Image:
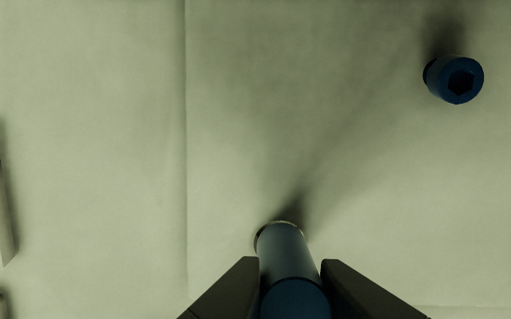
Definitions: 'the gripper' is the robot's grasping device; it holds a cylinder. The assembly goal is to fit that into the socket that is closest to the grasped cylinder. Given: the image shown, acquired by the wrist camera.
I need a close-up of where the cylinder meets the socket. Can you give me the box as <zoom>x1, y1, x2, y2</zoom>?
<zoom>180, 149, 350, 319</zoom>
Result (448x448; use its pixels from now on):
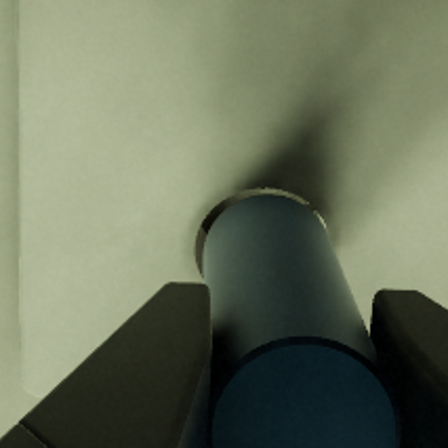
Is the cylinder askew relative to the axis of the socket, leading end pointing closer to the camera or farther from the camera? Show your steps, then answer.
If it were straight, the cylinder would be seen about 31° from end-on
It's seen about 17° from end-on
Its rear end leans 31 - 17 = 14° closer to the camera, so its leading end points farther from the camera
Answer: Farther
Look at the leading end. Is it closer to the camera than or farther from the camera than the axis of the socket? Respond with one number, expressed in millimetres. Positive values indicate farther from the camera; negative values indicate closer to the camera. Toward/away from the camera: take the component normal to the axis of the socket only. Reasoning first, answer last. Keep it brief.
Leading end at x=267, y=256, socket at x=262, y=249
Gap along the axis ≈ 5.1 mm
Pushed straight in, it lands at x=264, y=235
Its miss has a component of 13.2 px closer to the camera
Scale that way ≈ 6.84 px/mm
Offset = 13.2 / 6.84 = 1.9 mm
Answer: -1.9
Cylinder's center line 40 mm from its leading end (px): x=294, y=386
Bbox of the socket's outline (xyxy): [195, 189, 328, 307]
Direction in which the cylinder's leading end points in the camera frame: [0.00, -0.09, 1.00]
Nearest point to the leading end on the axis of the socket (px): x=265, y=270
